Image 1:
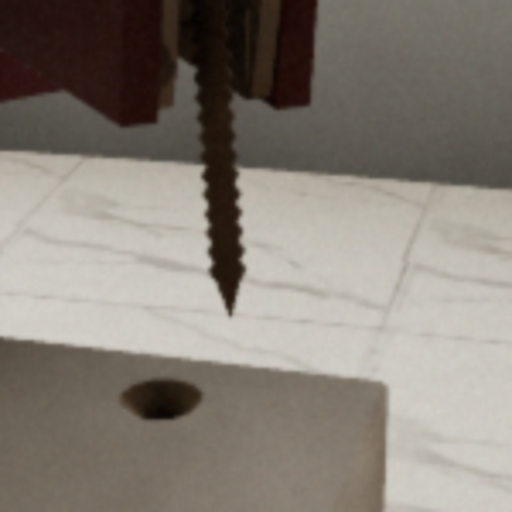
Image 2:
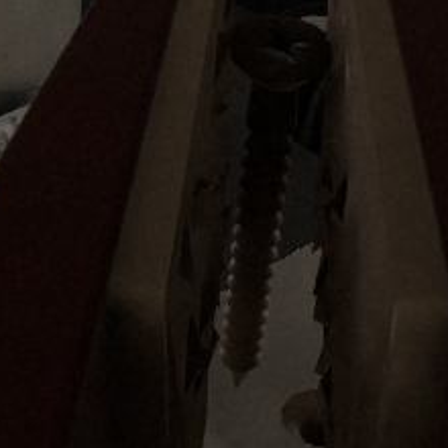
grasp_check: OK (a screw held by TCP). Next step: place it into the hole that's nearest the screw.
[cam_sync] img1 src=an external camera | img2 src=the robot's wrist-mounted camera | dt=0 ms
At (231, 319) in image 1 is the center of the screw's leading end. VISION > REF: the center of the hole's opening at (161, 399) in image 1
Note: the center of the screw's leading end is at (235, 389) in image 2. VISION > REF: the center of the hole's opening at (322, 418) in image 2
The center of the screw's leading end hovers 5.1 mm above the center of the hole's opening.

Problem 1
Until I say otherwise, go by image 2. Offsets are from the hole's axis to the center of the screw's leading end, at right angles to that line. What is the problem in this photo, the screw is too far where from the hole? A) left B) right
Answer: A
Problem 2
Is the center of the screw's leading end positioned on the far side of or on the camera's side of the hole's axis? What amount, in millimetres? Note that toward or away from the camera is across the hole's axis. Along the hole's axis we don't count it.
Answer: 3 mm to the camera's side
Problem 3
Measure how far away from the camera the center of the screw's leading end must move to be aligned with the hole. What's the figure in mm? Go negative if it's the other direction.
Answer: 3
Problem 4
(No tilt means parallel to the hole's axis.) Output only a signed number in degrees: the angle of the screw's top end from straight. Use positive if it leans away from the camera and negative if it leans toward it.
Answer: -7
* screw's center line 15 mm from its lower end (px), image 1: (219, 163)
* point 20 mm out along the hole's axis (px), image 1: (152, 194)
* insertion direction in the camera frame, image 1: [0.04, 0.89, 0.45]
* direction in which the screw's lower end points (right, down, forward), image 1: [0.08, 0.93, 0.35]
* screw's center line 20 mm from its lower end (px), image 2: (257, 227)
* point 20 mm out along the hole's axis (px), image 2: (356, 252)
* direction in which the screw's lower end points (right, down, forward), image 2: [-0.10, 0.84, 0.53]
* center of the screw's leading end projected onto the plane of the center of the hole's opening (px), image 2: (231, 427)
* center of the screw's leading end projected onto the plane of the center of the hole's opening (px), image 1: (232, 368)
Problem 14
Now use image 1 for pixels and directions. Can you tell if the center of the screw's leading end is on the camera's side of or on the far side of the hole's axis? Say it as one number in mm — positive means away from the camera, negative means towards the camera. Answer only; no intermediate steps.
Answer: 6
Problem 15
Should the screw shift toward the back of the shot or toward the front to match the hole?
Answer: Toward the front
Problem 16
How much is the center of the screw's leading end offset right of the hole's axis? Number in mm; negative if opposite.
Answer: 7
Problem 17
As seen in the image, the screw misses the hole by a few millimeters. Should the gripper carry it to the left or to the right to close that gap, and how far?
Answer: To the left, 7 mm
